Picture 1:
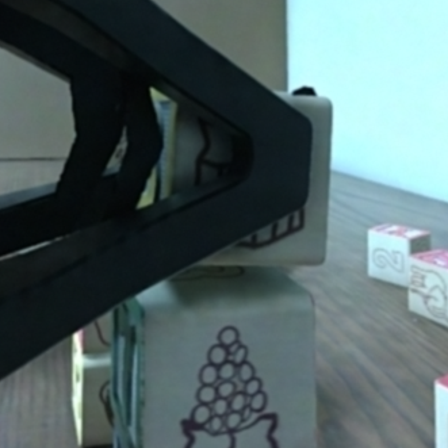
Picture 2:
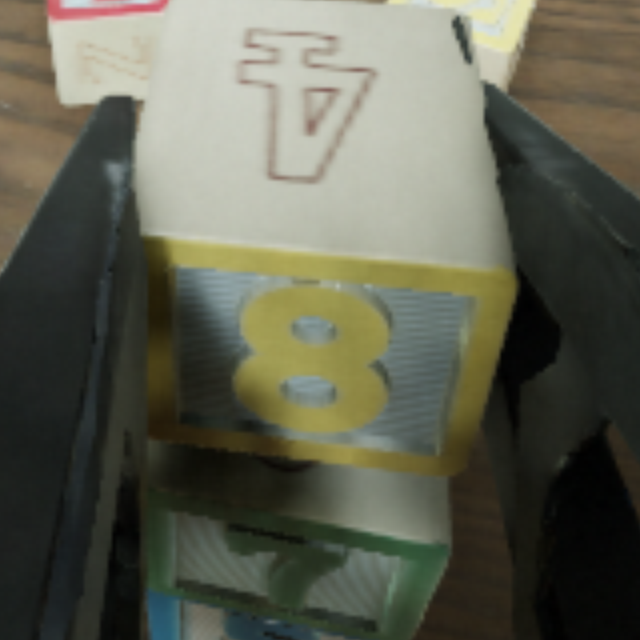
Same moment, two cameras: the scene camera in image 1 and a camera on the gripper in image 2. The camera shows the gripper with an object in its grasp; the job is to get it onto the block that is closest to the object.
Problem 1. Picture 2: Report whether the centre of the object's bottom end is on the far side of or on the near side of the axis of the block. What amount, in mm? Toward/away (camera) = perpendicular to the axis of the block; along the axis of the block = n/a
2.3 mm to the far side
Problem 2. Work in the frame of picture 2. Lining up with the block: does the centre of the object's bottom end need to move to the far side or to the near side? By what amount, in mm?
2.3 mm to the near side
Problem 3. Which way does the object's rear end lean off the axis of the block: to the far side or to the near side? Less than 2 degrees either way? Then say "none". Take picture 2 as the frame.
Far side
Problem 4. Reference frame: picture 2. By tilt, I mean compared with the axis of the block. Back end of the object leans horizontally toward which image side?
Left
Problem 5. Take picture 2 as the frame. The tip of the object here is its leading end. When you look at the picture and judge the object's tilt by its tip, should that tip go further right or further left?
The tip should go further left.
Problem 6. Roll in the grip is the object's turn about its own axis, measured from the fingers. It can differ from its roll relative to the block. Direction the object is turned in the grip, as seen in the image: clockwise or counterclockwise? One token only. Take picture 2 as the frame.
clockwise
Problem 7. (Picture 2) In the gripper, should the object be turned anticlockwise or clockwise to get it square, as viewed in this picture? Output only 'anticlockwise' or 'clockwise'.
anticlockwise
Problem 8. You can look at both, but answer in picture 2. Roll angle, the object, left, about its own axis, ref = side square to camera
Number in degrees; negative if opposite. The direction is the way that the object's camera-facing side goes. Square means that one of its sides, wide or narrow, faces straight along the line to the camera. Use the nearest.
-2
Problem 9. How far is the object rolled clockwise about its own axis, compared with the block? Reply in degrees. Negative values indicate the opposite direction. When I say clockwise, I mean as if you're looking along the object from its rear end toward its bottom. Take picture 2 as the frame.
-3
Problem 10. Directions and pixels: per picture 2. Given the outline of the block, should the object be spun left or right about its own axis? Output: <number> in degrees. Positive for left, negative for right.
3
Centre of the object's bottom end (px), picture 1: [213, 246]
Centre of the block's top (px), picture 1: [203, 271]
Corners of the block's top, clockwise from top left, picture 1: [111, 253], [248, 245], [315, 293], [140, 306]
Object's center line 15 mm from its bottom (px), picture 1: [219, 167]
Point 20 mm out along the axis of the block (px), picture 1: [203, 164]
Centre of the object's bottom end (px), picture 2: [299, 314]
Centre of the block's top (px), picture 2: [301, 357]
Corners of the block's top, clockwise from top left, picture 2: [188, 211], [440, 250], [450, 551], [133, 486]
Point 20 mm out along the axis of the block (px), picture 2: [315, 250]
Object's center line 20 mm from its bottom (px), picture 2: [308, 184]
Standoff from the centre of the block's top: 4.3 mm
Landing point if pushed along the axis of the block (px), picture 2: [296, 334]
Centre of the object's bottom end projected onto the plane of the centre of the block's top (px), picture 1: [213, 269]
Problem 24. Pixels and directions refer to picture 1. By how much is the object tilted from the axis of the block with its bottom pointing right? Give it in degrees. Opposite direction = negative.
-4
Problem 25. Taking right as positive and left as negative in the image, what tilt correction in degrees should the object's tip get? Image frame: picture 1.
4°
